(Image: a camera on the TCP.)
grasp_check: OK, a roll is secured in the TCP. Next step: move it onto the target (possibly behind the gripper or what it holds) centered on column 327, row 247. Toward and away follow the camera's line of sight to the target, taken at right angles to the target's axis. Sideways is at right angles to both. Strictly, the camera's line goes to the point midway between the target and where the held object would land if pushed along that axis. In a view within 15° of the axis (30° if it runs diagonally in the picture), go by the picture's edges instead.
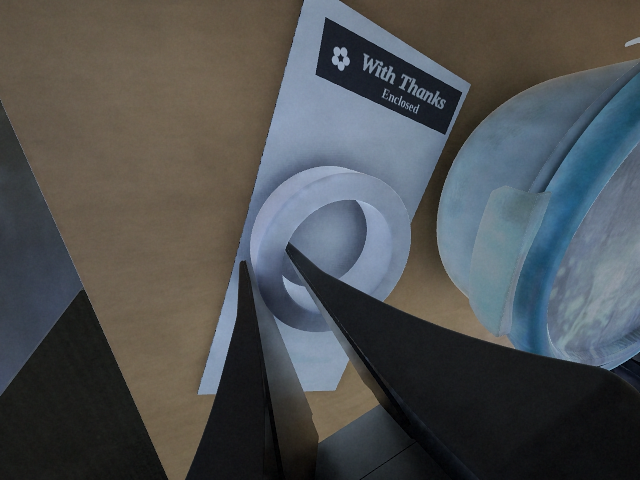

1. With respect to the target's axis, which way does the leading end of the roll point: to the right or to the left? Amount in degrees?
1° left
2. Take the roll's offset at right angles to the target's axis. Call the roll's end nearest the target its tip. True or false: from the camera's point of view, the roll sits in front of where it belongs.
True
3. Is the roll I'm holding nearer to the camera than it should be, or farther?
It's nearer than it should be.
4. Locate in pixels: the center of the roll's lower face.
[321, 240]
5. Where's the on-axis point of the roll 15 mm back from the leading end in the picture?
[332, 252]
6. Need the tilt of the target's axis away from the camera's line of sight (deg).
32
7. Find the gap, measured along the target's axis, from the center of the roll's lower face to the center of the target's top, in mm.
9
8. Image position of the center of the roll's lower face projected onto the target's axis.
[333, 253]
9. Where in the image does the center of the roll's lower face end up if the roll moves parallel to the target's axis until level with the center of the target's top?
[316, 234]
